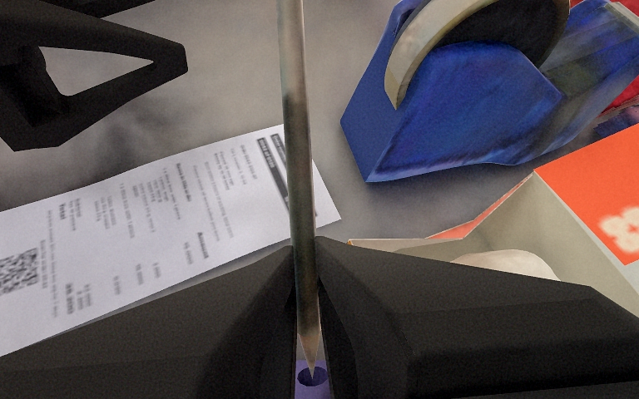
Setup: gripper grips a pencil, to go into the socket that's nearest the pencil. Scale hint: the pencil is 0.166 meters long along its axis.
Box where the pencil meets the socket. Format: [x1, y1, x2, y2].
[230, 259, 370, 399]
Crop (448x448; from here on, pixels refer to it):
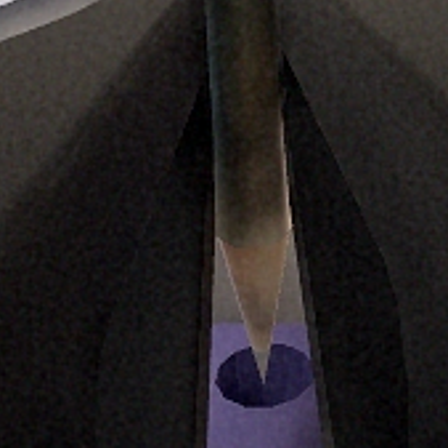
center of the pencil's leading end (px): [263, 384]
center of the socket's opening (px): [264, 373]
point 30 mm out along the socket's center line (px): [246, 94]
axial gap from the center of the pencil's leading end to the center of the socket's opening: 1.1 mm
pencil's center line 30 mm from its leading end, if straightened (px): [244, 95]
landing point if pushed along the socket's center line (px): [264, 395]

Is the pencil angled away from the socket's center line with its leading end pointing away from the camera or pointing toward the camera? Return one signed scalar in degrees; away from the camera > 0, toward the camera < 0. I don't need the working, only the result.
-1

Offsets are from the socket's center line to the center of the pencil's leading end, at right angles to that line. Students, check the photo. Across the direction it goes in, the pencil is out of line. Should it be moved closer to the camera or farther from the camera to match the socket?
Farther

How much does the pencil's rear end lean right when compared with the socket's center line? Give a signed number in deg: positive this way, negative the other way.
0

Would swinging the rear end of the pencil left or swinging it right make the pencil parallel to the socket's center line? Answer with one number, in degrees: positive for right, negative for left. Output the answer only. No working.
0
